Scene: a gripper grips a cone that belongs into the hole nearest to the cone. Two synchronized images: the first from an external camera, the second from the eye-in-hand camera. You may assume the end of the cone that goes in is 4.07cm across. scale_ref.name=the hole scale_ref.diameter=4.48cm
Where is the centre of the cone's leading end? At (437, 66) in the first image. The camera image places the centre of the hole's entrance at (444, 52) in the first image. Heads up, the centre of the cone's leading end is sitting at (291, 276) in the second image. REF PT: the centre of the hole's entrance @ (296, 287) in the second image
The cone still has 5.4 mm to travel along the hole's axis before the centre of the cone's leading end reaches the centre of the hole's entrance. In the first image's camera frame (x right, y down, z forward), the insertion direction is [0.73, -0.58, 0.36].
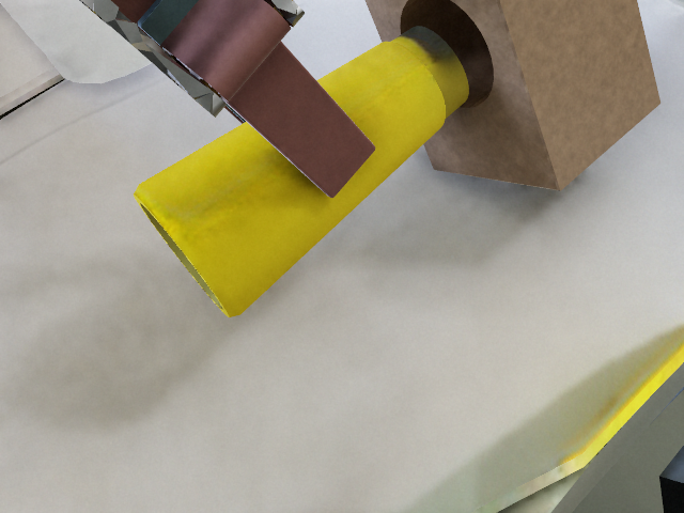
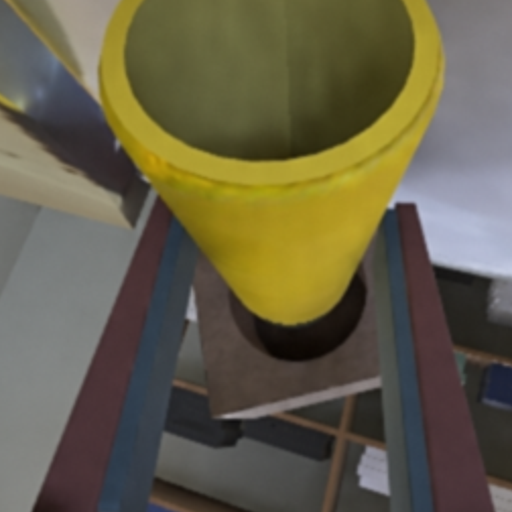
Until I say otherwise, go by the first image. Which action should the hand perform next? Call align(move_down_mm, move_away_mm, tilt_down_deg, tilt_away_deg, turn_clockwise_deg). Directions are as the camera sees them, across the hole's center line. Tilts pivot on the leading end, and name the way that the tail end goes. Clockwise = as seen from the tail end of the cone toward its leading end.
align(-2.4, -0.7, -1, -9, 0)
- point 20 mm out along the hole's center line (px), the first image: (405, 80)
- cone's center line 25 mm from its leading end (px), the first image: (384, 105)
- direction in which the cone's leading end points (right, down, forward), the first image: [0.77, -0.61, 0.21]
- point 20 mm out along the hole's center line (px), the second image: (287, 273)
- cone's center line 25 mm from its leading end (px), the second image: (288, 247)
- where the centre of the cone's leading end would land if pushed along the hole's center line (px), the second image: (294, 279)
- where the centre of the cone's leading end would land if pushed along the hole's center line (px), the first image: (447, 58)
